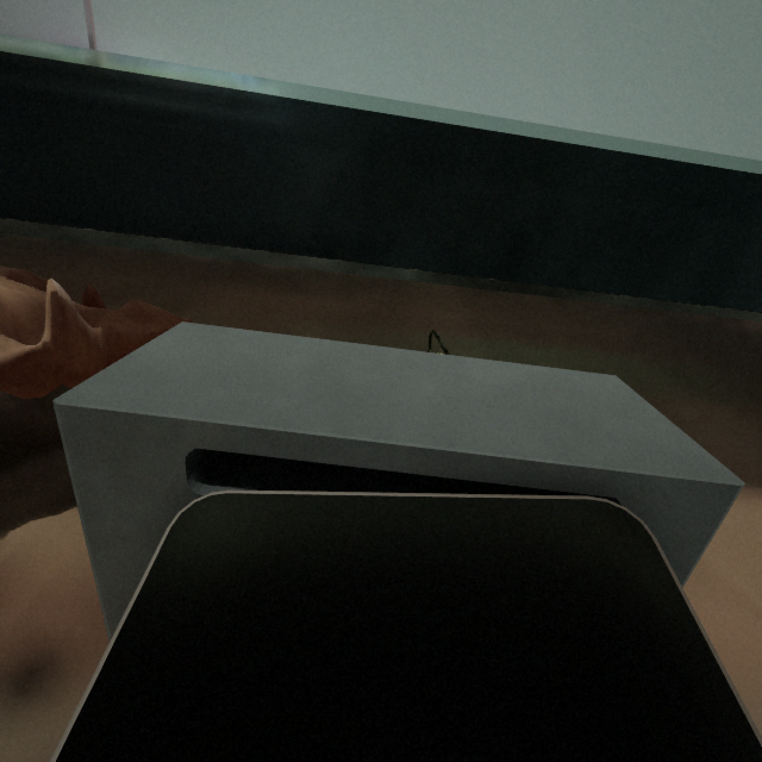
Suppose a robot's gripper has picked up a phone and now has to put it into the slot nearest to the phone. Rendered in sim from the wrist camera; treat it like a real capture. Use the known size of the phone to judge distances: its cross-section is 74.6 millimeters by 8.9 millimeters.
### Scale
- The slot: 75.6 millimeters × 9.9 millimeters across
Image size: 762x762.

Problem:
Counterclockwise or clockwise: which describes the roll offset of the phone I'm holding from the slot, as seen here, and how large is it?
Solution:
Counterclockwise, 8°.
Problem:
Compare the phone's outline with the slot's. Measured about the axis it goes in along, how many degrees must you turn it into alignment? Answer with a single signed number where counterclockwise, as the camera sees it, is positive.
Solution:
-8 degrees
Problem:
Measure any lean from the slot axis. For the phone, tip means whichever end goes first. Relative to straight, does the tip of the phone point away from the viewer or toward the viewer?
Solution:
toward
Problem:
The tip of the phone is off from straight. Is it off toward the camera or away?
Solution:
toward
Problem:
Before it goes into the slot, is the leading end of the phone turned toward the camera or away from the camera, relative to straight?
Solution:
toward
